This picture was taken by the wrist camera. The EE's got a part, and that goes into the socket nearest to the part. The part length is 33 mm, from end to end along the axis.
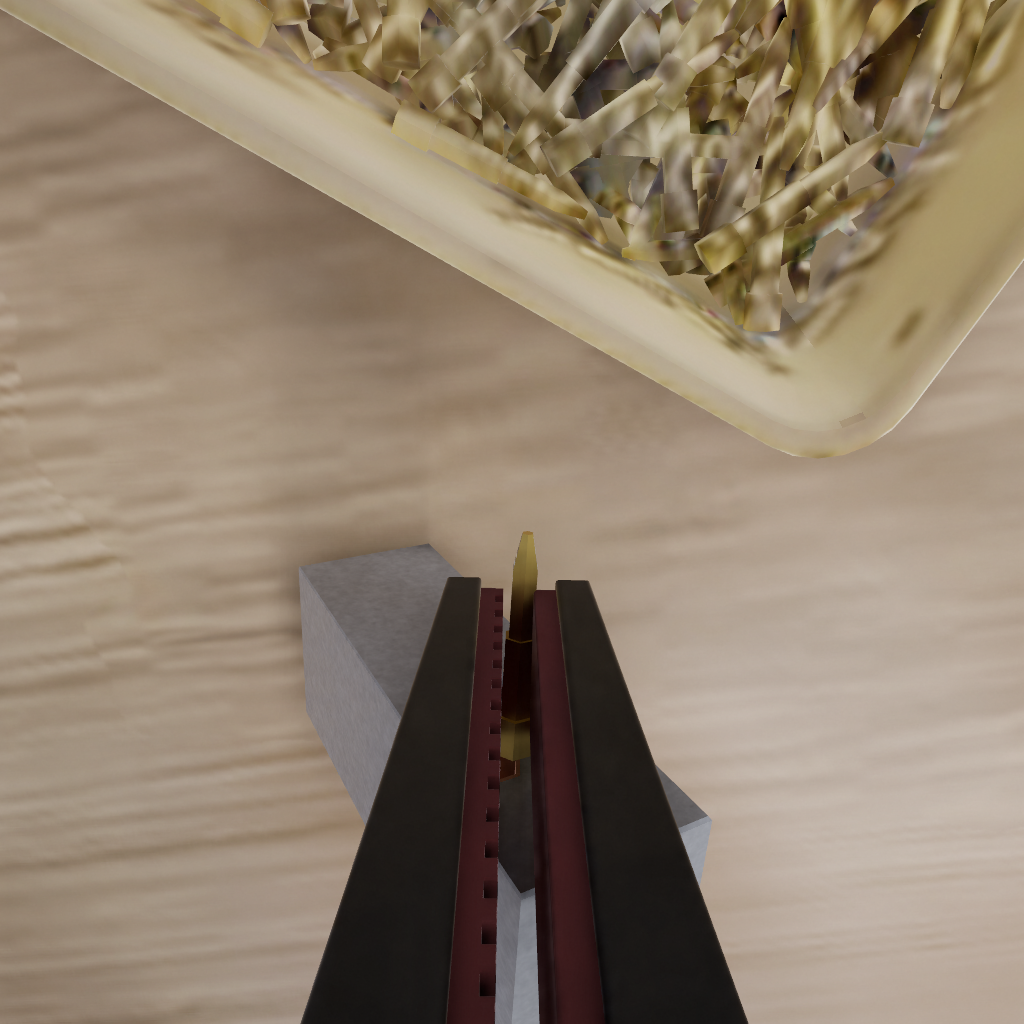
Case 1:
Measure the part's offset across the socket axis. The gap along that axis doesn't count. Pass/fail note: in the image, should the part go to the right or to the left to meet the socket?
To the left
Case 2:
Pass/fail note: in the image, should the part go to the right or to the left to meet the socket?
To the left
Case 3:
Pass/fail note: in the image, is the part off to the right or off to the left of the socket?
Off to the right
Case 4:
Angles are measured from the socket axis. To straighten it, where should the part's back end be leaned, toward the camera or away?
It should be leaned toward the camera.
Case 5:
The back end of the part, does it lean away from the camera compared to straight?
Yes
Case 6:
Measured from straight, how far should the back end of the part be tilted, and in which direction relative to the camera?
5°, toward the camera
